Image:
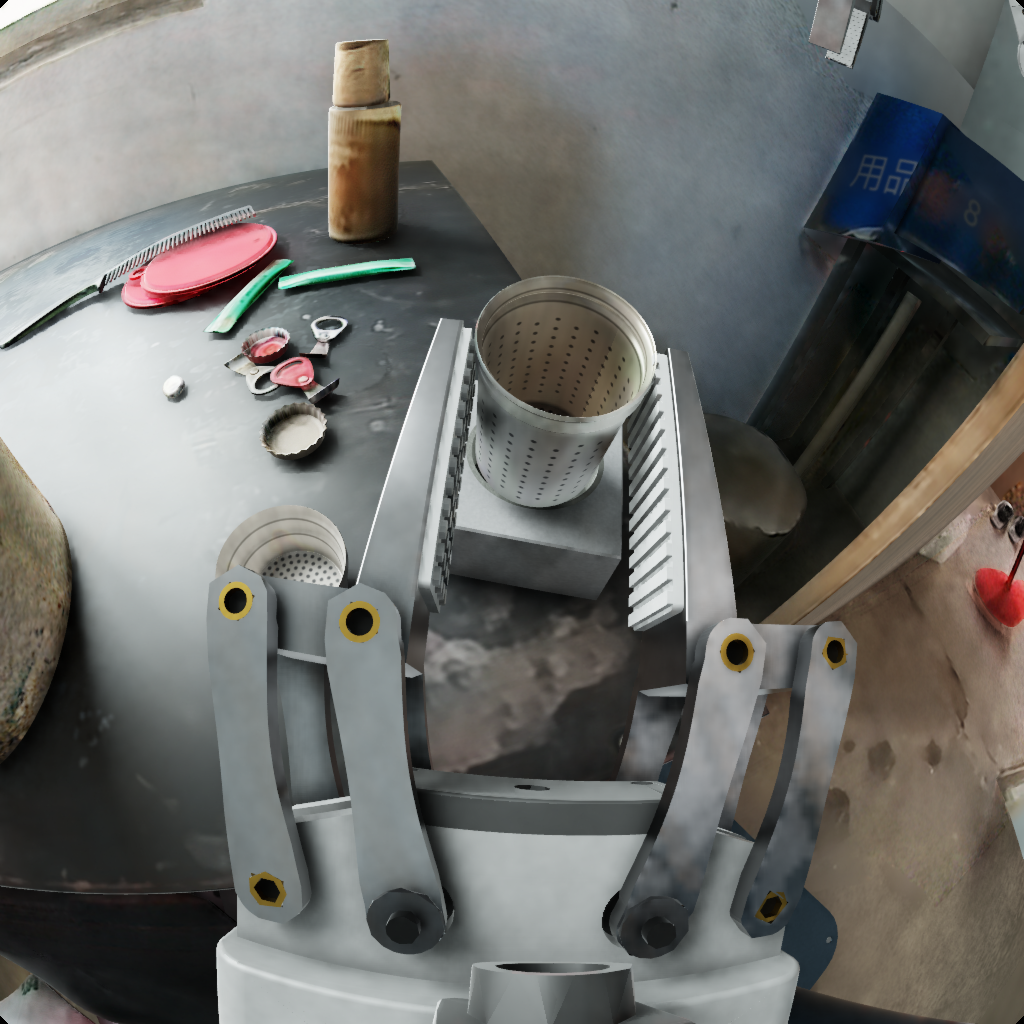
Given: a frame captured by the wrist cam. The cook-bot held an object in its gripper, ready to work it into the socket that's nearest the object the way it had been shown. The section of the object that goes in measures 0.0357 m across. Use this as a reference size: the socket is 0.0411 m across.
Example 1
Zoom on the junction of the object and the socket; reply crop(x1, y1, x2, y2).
crop(300, 180, 740, 620)
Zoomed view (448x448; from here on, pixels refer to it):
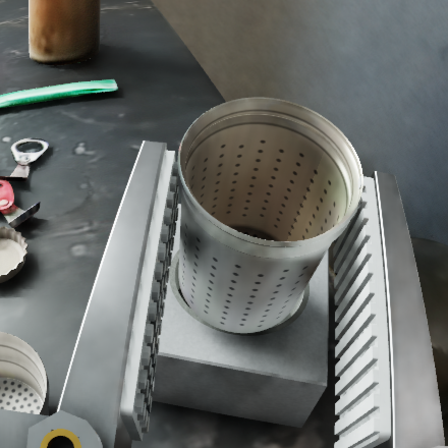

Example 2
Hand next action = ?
Tilt the object's rear end 16° farther from the camera, pivoting on its leading end. Move the object 7.7 mm farther from the camera. Then guide it straight in.
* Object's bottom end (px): (239, 277)
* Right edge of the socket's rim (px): (304, 292)
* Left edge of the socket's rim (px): (176, 263)
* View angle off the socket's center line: 43°
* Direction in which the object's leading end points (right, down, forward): [-0.08, 0.32, 0.94]
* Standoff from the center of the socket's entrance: 8.3 mm
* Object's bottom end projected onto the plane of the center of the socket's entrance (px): (235, 295)
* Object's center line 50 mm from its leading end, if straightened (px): (272, 130)
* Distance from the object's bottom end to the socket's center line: 7.7 mm
